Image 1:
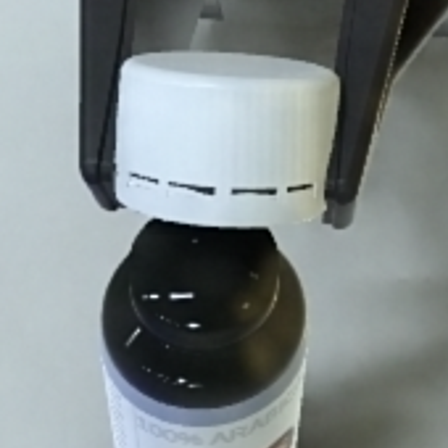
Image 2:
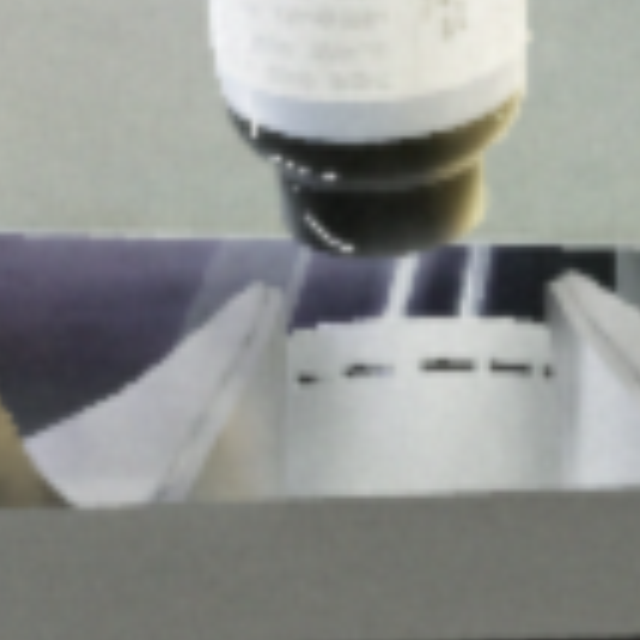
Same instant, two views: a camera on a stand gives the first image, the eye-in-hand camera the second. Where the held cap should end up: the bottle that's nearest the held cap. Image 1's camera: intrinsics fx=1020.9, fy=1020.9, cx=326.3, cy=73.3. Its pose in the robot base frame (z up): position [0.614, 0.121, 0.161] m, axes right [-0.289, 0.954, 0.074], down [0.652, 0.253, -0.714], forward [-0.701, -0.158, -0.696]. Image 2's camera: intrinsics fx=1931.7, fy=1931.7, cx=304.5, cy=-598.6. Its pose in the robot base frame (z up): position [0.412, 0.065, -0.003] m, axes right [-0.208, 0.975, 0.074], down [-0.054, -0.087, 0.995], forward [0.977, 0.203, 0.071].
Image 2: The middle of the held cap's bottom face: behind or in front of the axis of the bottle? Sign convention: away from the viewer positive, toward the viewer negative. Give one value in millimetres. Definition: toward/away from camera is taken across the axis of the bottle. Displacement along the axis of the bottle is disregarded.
+0.2
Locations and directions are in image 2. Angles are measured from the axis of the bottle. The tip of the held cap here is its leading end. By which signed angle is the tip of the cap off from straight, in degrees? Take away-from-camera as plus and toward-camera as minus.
+37°
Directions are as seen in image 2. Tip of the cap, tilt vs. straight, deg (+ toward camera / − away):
-37°
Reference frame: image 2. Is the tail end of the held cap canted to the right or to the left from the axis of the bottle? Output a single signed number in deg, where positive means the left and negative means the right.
+2
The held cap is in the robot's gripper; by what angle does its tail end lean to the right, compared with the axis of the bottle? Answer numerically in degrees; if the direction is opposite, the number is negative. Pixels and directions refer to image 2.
-2
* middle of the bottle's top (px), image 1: [204, 259]
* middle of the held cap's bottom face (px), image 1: [223, 198]
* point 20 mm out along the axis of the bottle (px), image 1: [202, 132]
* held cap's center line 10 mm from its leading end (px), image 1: [229, 99]
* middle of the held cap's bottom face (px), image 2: [418, 336]
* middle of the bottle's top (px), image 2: [383, 206]
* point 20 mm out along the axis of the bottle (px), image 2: [401, 451]
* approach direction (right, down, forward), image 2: [-0.07, -0.99, -0.07]
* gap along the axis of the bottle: 10.8 mm
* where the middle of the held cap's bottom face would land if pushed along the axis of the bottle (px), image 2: [409, 203]
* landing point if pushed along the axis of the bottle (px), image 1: [222, 262]
